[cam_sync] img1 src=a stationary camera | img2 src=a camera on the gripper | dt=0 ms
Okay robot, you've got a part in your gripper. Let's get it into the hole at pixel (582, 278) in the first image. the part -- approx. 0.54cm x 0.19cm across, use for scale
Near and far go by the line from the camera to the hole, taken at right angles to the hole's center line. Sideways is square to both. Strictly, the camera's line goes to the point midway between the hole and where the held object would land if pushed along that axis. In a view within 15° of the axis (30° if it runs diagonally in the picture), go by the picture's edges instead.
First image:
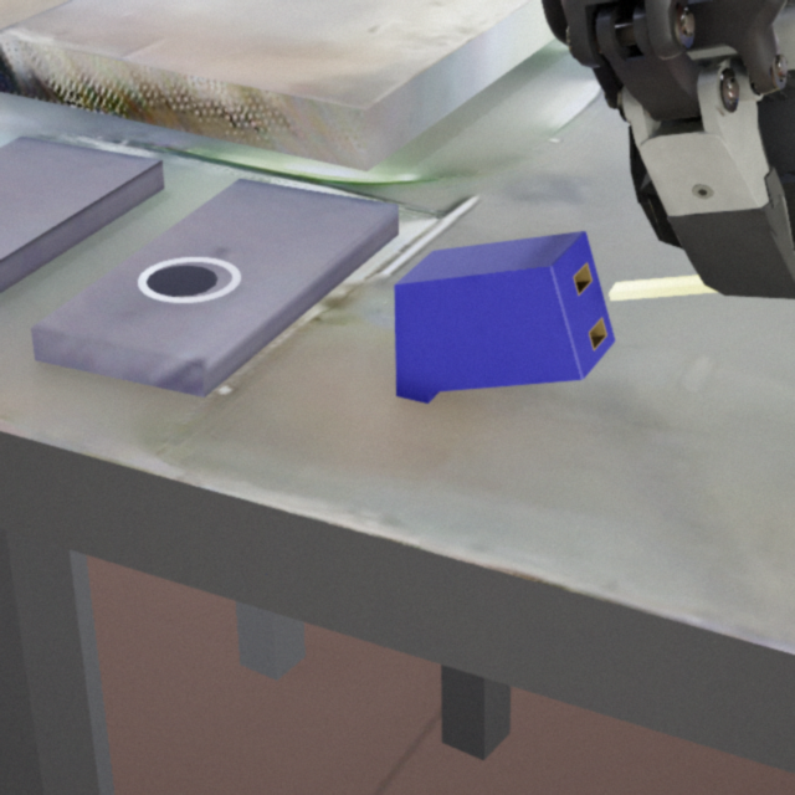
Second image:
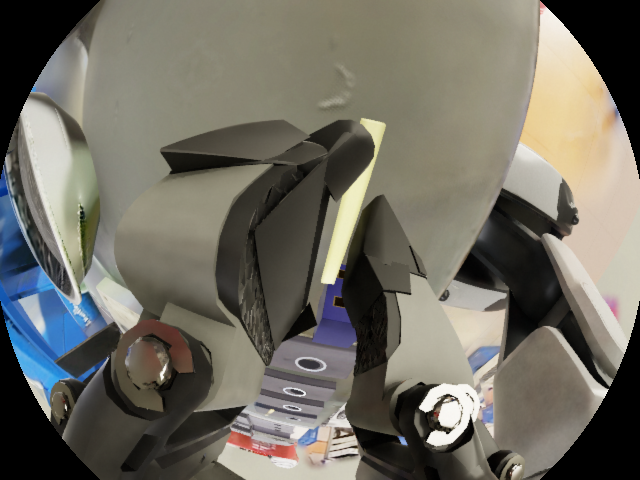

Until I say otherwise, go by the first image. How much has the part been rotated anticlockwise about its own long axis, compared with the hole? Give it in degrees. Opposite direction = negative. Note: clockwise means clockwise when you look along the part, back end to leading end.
6
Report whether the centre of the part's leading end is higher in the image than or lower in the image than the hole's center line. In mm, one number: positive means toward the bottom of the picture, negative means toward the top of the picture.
3.6
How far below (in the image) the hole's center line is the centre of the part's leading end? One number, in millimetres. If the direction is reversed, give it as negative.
3.6
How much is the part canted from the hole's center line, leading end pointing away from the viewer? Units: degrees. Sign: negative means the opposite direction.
-1
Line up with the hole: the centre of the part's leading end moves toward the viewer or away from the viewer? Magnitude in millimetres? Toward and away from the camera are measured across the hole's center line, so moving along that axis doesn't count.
10.3 mm toward
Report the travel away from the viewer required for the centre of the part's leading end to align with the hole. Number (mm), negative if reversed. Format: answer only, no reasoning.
-10.3
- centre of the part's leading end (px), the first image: (613, 291)
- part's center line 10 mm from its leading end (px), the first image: (653, 288)
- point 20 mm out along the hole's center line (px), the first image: (664, 269)
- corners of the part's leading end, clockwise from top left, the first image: (616, 282), (618, 289), (610, 300), (608, 293)
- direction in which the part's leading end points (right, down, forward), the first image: [-0.86, 0.05, 0.51]
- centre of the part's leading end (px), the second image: (327, 281)
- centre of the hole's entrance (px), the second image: (343, 302)
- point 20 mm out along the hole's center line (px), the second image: (356, 279)
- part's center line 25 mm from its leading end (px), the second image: (339, 243)
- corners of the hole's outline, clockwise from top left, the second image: (335, 296), (353, 300), (352, 308), (334, 305)
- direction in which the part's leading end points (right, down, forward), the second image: [-0.13, 0.65, 0.75]
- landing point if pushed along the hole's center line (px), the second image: (326, 284)
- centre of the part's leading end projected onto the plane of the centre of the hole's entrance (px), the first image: (603, 292)
